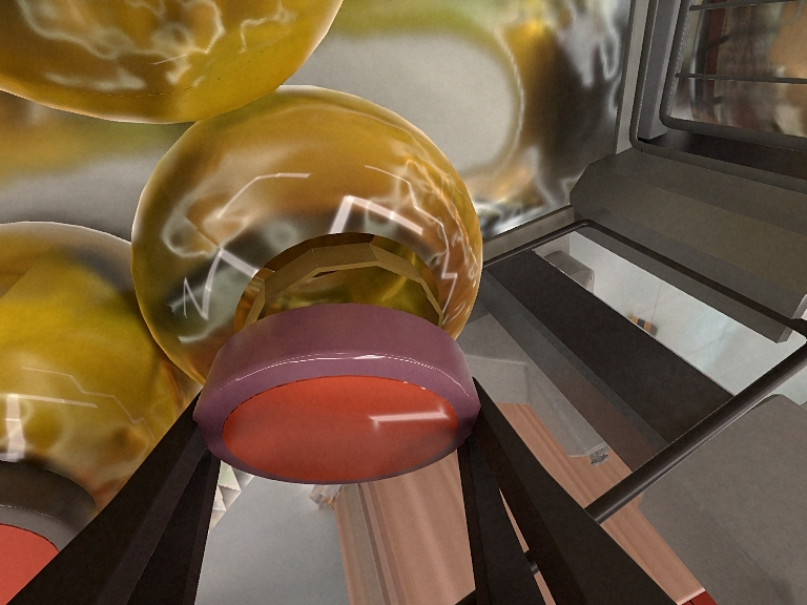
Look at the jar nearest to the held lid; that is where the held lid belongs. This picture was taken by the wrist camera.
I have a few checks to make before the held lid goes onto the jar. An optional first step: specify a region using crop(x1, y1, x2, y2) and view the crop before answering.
crop(140, 100, 610, 570)
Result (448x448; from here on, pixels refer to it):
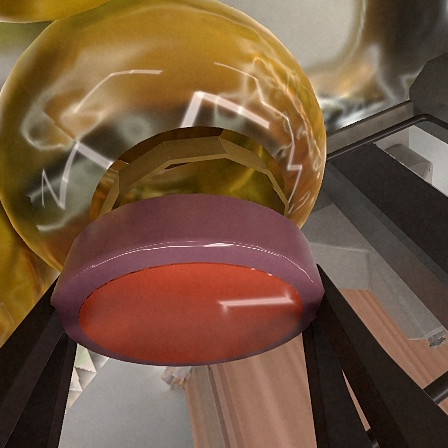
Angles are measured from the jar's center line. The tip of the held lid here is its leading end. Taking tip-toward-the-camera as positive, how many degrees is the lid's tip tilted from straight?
8 degrees
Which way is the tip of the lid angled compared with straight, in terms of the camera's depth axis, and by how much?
Toward the camera, 8°
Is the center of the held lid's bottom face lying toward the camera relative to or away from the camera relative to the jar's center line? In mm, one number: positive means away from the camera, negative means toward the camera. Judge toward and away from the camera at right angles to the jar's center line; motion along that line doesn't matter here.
+4
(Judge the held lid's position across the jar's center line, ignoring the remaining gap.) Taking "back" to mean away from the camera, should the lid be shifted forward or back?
forward
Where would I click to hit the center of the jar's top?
(201, 237)
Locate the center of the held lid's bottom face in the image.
(196, 276)
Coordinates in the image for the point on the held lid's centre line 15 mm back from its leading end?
(196, 323)
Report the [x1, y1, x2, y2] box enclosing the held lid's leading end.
[68, 194, 312, 326]
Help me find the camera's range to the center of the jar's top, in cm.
11.2 cm
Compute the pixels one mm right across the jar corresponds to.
3.1
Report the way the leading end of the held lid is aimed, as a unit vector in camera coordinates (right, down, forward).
[-0.10, -0.70, 0.70]
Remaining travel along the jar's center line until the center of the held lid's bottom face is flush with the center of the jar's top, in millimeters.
11 mm
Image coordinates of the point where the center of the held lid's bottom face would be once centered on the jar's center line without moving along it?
(209, 261)
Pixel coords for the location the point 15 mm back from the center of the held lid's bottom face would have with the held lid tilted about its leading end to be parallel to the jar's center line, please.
(207, 316)
